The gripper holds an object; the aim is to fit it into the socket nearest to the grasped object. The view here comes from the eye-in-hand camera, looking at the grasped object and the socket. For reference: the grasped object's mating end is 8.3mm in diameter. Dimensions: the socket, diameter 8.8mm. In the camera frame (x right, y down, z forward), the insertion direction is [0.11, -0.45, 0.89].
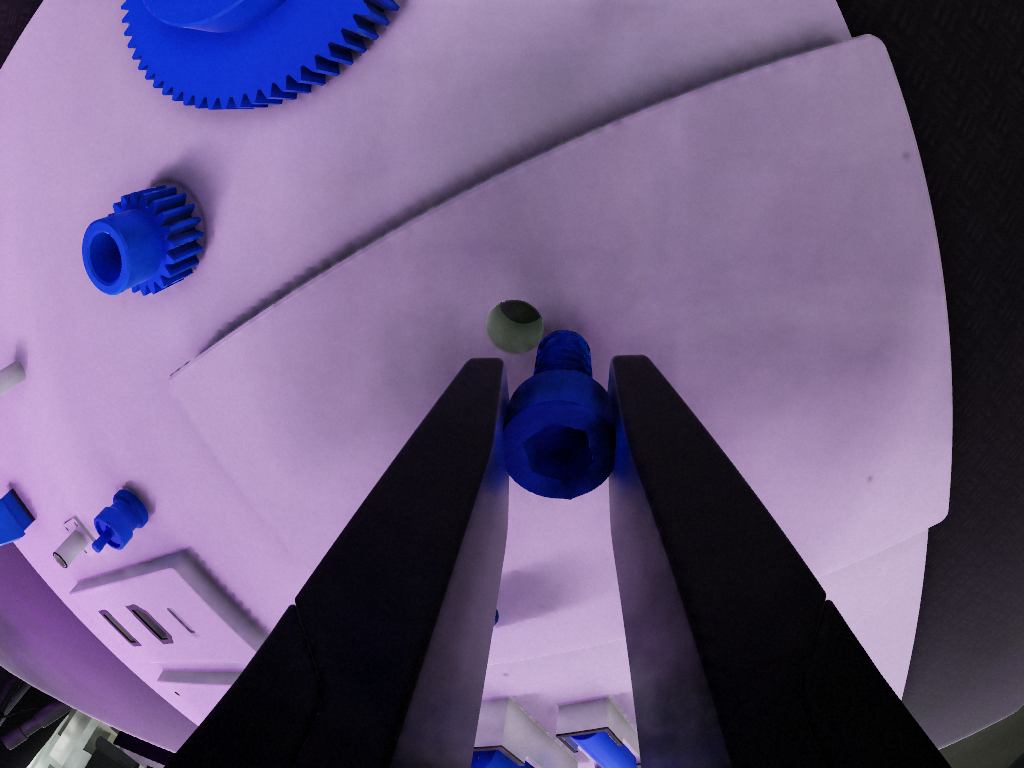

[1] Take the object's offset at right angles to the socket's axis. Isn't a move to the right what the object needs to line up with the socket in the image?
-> No
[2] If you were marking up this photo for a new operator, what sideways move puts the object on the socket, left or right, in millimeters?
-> Left, 8.3 mm
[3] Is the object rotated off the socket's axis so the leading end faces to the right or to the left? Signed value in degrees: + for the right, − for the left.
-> 0
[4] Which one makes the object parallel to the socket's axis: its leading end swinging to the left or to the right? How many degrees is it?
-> 0 degrees
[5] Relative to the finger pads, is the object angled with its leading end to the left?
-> no
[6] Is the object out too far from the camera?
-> Yes
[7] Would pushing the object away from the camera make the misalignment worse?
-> Yes
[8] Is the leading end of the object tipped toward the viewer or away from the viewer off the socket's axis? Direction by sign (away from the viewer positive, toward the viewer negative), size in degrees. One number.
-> 1
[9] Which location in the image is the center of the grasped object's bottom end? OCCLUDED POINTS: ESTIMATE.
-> (563, 353)
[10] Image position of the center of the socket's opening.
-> (514, 327)
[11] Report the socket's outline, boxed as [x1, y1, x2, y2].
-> [486, 300, 542, 353]
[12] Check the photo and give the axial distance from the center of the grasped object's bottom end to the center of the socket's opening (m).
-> 0.0030
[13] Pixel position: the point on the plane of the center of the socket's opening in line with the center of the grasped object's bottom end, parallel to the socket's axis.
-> (564, 346)
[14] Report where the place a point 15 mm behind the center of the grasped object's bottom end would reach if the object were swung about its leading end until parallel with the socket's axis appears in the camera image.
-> (560, 400)
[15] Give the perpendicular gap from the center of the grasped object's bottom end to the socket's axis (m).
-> 0.0085
